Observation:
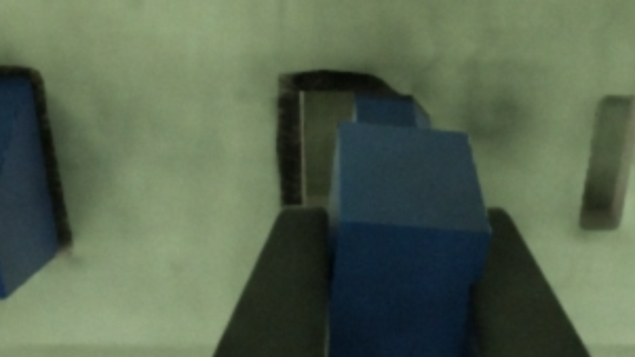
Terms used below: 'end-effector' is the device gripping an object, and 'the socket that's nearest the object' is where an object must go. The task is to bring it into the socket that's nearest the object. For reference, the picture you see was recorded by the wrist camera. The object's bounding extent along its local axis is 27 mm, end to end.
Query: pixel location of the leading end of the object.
(383, 164)
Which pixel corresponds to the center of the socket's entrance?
(346, 167)
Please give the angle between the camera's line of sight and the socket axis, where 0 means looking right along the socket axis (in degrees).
31.0
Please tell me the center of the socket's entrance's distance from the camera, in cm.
10.9 cm
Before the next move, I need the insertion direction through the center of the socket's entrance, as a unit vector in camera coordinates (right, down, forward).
[-0.02, -0.55, 0.84]
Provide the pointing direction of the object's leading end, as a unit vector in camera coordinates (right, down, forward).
[-0.03, -0.55, 0.84]
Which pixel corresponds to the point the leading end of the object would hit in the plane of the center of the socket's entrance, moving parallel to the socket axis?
(382, 146)
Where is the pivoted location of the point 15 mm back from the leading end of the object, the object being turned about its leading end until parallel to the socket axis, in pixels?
(388, 248)
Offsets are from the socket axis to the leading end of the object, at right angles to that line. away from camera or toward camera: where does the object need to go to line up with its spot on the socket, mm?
away from camera, 2.5 mm
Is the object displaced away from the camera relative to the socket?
No
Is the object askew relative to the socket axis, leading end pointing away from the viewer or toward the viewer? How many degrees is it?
0.1° toward
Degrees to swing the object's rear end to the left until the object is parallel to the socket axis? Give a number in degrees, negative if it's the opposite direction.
0.6
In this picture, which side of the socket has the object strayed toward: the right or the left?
It has strayed toward the right.
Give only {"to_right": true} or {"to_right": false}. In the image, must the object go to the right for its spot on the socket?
{"to_right": false}
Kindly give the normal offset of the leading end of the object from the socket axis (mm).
4.6
